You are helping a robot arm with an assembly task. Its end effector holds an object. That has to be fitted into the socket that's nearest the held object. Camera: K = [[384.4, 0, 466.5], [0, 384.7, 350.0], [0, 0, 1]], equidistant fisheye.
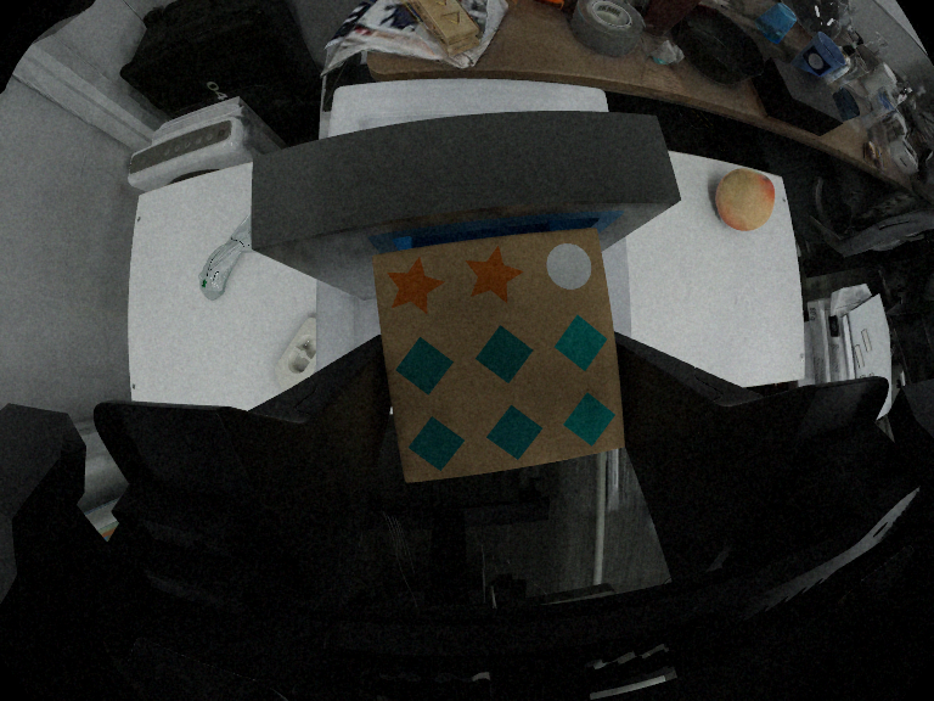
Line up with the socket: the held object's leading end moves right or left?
Right

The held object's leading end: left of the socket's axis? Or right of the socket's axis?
Left

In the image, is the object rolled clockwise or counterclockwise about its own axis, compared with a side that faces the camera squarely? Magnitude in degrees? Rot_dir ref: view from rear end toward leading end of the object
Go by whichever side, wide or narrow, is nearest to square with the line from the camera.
5° clockwise

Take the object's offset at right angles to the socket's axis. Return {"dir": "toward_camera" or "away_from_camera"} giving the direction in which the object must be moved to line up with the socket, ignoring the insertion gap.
{"dir": "away_from_camera"}

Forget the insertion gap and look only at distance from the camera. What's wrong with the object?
Too close to the camera.
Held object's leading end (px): [481, 260]
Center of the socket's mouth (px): [491, 251]
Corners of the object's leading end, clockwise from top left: [370, 251], [598, 225], [548, 268], [404, 286]
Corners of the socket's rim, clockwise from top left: [390, 238], [602, 217], [553, 260], [415, 277]
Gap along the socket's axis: 5.2 mm
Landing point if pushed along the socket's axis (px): [479, 244]
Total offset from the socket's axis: 12.1 mm
